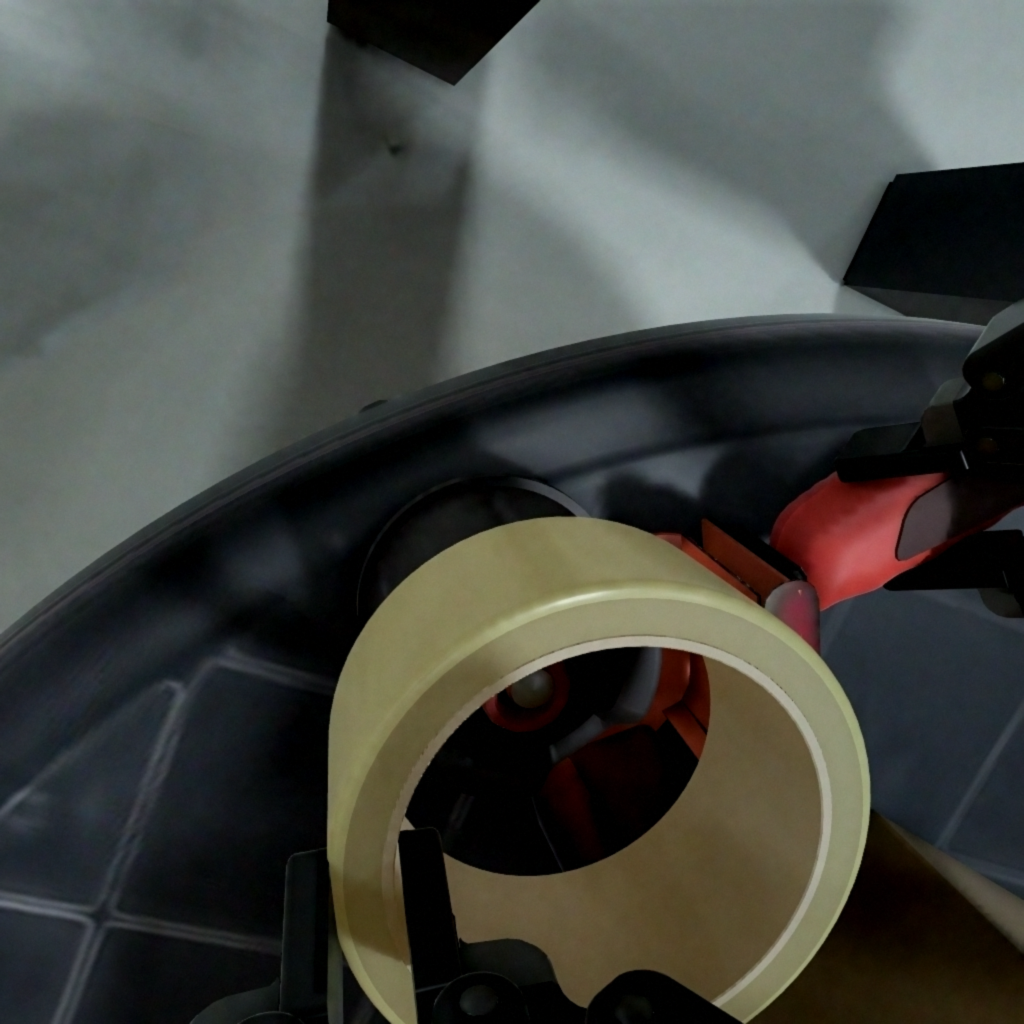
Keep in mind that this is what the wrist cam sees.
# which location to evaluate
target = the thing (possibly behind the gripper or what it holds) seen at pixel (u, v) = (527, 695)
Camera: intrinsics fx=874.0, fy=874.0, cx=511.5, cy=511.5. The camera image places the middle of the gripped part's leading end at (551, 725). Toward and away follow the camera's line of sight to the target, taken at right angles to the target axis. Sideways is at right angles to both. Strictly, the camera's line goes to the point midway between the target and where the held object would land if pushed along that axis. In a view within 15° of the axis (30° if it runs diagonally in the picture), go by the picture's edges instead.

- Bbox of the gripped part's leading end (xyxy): [331, 516, 752, 915]
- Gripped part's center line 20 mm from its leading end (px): (574, 770)
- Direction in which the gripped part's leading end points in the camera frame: [-0.19, -0.23, 0.95]
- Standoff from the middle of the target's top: 22.9 mm
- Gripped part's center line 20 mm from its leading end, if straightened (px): (576, 777)
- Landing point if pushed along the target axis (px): (527, 677)

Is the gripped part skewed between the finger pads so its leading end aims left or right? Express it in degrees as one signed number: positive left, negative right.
0.1

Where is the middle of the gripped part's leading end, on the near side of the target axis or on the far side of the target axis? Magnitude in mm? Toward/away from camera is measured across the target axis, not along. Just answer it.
Near side, 4.5 mm

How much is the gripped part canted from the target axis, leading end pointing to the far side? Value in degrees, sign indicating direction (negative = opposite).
4.7

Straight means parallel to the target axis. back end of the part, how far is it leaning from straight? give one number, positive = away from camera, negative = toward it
-4.7°
